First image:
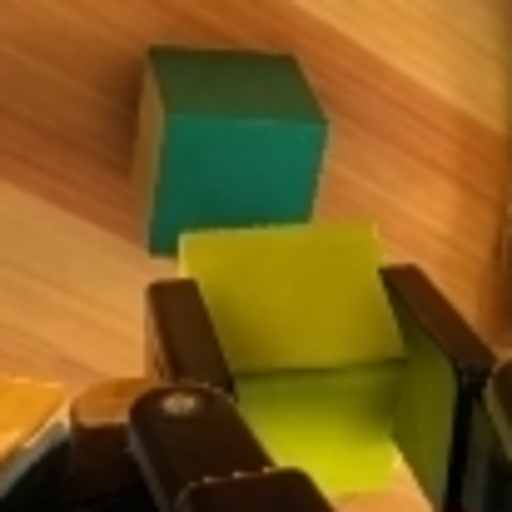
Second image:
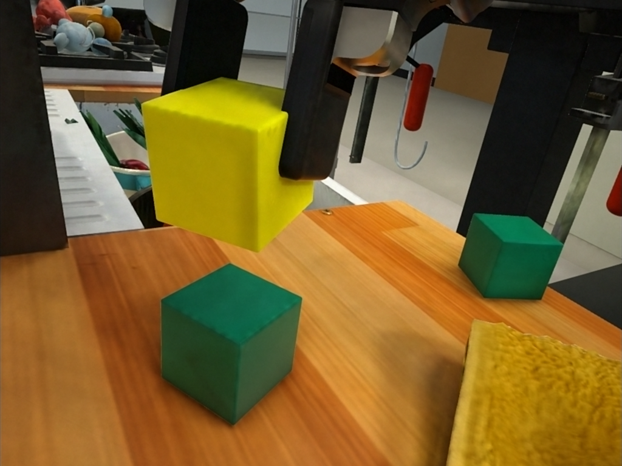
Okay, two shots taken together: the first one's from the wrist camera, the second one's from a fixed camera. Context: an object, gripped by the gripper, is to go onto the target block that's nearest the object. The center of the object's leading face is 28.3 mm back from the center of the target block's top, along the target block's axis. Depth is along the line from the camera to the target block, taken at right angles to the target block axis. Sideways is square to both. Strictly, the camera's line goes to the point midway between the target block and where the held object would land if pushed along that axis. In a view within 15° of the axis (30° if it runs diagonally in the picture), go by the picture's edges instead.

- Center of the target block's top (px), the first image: (238, 192)
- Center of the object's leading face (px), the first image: (272, 295)
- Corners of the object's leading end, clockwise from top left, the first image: (180, 231), (372, 217), (352, 352), (179, 366)
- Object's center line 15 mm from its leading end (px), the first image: (288, 365)
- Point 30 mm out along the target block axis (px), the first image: (271, 292)
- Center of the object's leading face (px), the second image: (238, 210)
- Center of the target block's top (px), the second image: (234, 297)
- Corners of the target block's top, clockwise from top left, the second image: (158, 298), (229, 261), (304, 296), (240, 345)
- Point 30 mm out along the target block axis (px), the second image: (241, 202)
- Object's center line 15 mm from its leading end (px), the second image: (237, 157)
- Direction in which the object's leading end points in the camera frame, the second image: [-0.06, 0.85, 0.53]
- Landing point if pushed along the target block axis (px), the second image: (232, 301)
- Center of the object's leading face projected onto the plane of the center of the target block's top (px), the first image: (240, 200)

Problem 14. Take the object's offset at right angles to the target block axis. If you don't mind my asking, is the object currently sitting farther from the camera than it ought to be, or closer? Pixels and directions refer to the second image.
closer

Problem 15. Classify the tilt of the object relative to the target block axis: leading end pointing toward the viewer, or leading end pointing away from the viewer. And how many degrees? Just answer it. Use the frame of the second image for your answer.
5° away

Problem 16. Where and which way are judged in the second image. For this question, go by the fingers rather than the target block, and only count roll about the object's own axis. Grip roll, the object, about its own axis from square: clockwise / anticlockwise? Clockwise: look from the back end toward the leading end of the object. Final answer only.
Anticlockwise

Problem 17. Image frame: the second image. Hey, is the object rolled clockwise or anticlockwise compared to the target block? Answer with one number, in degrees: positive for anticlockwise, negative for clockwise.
8

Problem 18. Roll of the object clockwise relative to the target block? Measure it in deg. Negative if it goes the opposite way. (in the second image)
-8

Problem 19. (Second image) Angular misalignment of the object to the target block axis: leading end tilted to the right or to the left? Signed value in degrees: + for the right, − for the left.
5

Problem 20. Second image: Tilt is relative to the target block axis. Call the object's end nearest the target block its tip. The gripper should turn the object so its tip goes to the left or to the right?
So the tip goes to the left.

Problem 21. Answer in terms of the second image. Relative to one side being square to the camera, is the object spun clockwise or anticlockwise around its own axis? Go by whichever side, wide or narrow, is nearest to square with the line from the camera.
Clockwise

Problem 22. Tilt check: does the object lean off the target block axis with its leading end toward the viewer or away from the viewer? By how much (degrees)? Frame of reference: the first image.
6° toward

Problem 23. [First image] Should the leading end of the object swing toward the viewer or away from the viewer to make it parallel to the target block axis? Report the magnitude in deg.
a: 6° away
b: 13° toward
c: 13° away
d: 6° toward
a
